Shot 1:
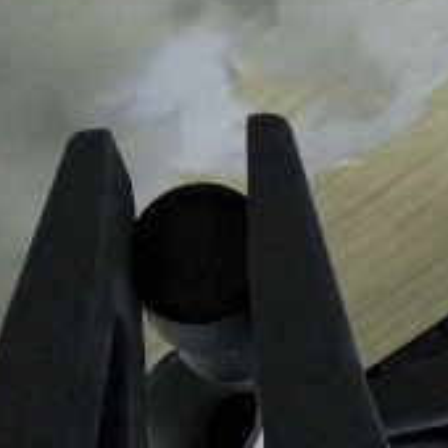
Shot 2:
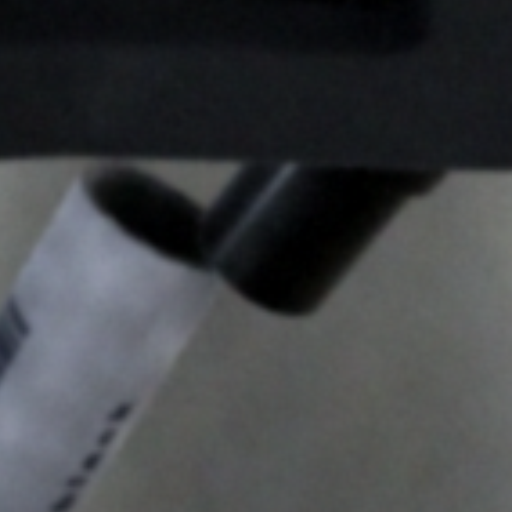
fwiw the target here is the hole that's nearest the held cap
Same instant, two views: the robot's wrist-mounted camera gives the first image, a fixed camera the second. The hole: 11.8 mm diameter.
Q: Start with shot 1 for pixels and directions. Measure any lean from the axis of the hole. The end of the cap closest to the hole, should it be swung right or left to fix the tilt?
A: It should be swung right.
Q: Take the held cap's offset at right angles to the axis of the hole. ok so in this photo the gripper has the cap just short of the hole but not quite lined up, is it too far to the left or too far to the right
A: too far to the right
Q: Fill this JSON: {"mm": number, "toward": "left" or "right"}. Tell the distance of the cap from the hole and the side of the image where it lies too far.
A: {"mm": 3.6, "toward": "right"}
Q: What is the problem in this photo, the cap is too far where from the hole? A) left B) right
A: B
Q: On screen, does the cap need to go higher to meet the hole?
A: No
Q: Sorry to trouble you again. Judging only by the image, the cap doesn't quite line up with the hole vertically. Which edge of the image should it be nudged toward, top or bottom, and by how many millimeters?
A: Bottom, 7.8 mm
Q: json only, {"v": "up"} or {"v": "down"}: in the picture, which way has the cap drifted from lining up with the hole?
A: {"v": "up"}
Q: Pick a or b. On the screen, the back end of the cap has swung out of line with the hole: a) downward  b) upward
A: b
